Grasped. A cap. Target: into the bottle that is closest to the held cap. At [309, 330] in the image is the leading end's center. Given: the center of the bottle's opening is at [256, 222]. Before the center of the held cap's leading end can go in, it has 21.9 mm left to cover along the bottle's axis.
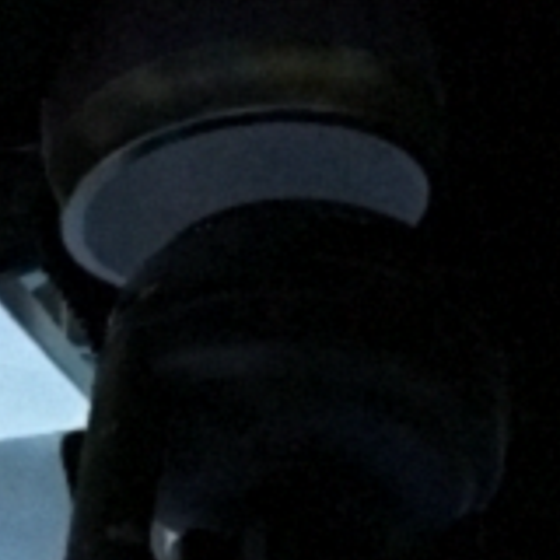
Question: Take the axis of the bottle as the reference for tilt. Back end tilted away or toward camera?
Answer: toward

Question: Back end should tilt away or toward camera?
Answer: away

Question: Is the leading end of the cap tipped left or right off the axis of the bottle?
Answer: Right

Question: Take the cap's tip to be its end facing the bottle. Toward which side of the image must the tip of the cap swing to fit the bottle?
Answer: Left

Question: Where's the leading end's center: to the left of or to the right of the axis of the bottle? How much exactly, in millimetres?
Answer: 7.4 mm right

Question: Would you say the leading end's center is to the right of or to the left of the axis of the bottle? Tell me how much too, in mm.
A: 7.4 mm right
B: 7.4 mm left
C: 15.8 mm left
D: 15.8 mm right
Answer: A

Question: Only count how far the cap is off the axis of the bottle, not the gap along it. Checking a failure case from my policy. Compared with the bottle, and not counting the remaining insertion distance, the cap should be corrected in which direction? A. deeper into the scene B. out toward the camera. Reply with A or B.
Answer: B
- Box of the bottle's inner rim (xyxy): [81, 121, 428, 293]
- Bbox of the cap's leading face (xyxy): [138, 198, 483, 427]
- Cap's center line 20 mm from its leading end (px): [300, 412]
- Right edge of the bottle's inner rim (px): [428, 200]
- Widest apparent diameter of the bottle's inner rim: 348 px
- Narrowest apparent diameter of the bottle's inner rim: 167 px
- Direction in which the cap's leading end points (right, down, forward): [0.10, -0.83, 0.55]
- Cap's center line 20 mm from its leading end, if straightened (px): [323, 427]
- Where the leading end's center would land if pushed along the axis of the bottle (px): [294, 234]
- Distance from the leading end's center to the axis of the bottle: 10.5 mm
